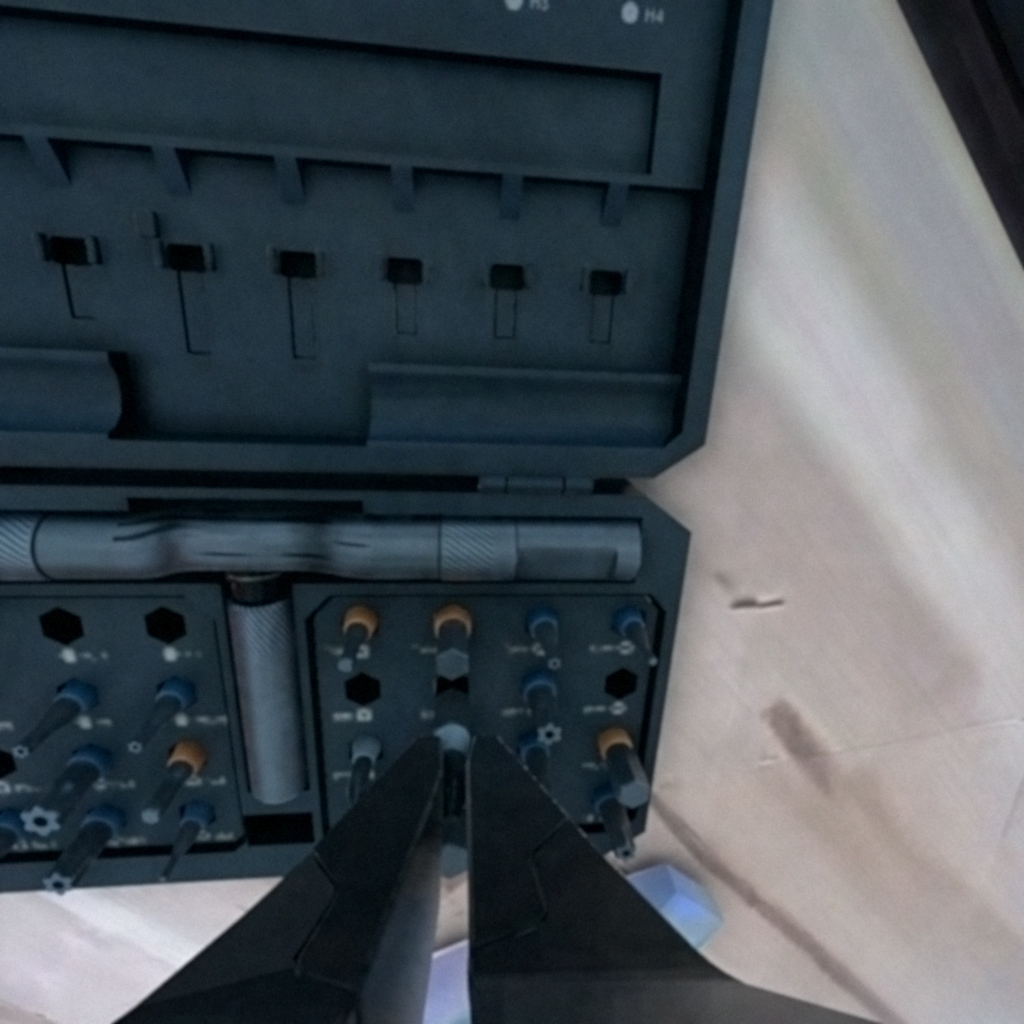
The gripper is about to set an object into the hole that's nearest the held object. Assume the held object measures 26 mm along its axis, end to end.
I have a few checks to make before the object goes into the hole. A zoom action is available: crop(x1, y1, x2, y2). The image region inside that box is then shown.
crop(330, 610, 560, 840)
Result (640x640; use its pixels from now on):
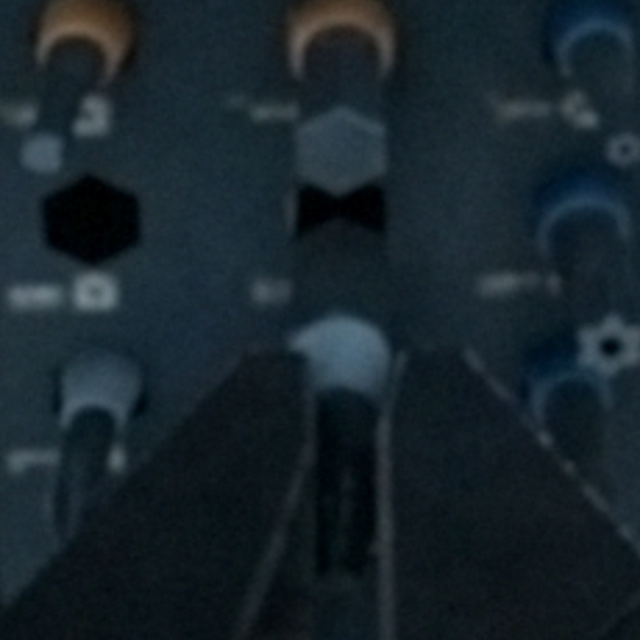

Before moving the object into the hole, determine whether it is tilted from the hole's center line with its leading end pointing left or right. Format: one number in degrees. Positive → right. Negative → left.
0

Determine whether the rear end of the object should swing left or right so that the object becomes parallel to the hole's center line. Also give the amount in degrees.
0°

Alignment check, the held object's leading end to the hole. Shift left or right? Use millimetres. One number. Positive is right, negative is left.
0.0

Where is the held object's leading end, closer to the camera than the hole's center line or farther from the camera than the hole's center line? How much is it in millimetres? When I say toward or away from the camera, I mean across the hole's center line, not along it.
closer, 3.0 mm

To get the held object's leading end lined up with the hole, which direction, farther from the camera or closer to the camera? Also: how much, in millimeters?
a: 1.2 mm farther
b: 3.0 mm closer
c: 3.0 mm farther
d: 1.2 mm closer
c

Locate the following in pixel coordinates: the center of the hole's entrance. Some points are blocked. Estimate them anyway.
(339, 215)

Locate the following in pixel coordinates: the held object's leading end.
(339, 256)

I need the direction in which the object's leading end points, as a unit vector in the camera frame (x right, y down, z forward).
[-0.10, -0.32, 0.94]

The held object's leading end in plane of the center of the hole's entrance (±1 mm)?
no

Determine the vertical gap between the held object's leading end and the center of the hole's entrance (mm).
8.6 mm

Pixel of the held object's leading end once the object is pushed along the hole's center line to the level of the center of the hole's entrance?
(341, 181)

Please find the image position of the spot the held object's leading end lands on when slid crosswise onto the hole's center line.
(338, 293)
